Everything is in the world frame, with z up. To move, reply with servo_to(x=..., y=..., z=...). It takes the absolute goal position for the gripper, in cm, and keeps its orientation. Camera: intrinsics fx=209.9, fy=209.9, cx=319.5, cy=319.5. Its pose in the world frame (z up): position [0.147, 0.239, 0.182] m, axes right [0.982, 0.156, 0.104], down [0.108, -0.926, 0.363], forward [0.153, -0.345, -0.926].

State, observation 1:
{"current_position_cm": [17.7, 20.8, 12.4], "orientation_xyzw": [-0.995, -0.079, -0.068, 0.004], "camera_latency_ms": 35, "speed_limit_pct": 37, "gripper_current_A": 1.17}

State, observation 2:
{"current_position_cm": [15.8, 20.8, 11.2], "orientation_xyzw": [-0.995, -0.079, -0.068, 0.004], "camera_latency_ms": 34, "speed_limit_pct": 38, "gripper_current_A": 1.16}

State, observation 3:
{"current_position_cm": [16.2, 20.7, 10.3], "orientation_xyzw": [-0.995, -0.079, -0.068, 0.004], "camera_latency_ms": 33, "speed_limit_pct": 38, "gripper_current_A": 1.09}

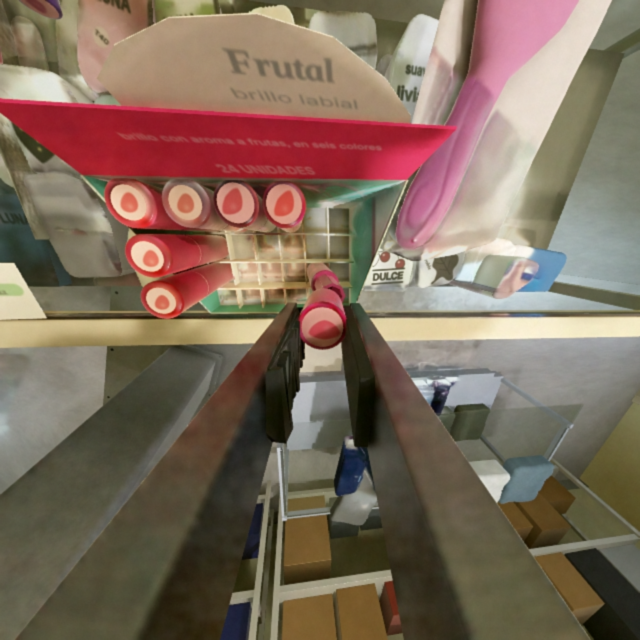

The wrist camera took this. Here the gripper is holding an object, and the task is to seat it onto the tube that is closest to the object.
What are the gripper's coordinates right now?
[16.2, 20.7, 10.3]
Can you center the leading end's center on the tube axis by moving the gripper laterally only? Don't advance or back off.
servo_to(x=16.6, y=21.1, z=10.3)
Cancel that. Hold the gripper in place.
servo_to(x=16.2, y=20.7, z=10.3)
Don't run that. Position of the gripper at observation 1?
[17.7, 20.8, 12.4]
